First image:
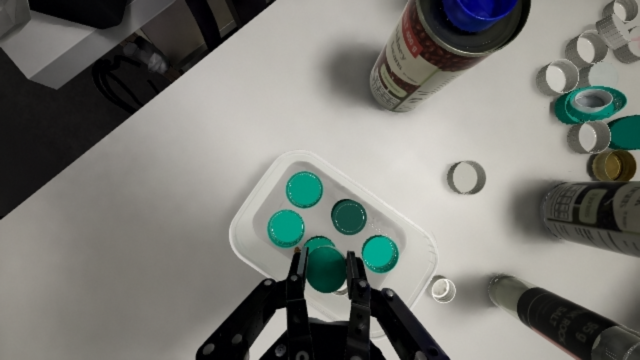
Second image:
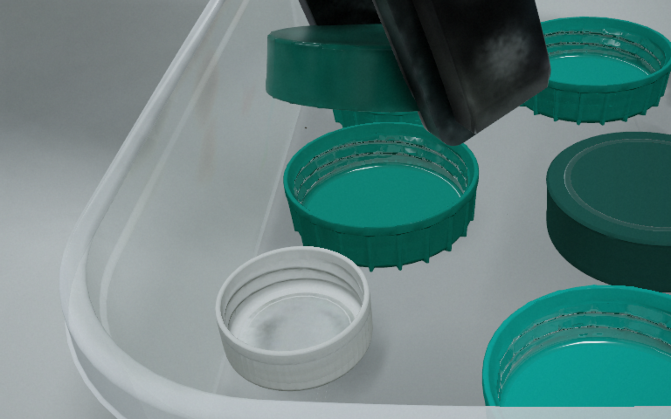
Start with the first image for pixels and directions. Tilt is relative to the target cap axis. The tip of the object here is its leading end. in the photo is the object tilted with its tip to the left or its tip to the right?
right
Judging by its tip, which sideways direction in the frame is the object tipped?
Right
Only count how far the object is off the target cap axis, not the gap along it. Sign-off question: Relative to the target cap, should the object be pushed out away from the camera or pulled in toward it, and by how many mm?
In toward the camera, 3.9 mm
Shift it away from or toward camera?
Toward
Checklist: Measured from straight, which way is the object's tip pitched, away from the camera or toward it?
The tip is pitched 15° away from the camera.
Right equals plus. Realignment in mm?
-6.7 mm
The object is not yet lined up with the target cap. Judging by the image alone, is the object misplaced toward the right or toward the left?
Toward the right
